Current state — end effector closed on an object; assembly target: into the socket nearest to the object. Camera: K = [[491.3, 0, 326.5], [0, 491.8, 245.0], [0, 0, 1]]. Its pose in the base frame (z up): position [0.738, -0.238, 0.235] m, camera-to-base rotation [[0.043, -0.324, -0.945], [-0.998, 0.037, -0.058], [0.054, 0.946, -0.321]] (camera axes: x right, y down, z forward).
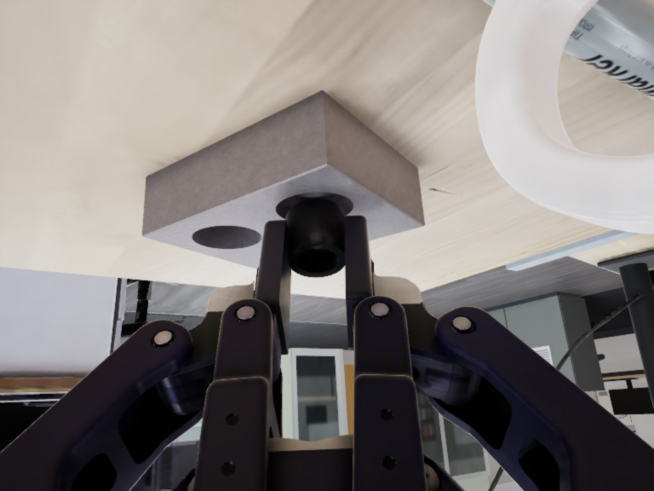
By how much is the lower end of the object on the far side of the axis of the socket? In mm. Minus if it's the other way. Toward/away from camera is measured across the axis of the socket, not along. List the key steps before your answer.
Leading end at (316, 219), socket at (314, 208)
Gap along the axis ≈ 3.6 mm
Pushed straight in, it lands at (315, 209)
Its miss has a component of 0.7 px away from the camera
Scale that way ≈ 1.17 px/mm
Offset = 0.7 / 1.17 = 0.6 mm
Answer: 0.6

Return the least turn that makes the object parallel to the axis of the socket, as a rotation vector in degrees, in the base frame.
[2, -18, 0]

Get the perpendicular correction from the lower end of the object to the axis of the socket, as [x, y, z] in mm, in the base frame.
[0.6, 0.4, 0.0]

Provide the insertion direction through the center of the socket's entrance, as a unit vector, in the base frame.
[0.00, 0.00, -1.00]

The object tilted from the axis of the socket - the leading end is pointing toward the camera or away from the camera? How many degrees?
19° away

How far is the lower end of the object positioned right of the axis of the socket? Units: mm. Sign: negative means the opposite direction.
0.4

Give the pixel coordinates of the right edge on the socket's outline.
(353, 206)

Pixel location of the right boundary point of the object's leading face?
(347, 218)

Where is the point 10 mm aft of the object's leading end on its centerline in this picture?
(316, 243)

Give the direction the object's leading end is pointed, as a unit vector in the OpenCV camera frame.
[-0.03, -0.79, 0.61]

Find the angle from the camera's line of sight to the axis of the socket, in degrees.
67

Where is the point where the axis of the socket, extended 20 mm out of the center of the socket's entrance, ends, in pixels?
(317, 266)

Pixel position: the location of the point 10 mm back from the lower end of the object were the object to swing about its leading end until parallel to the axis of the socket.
(317, 248)

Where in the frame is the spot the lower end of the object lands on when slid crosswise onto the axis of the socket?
(315, 218)
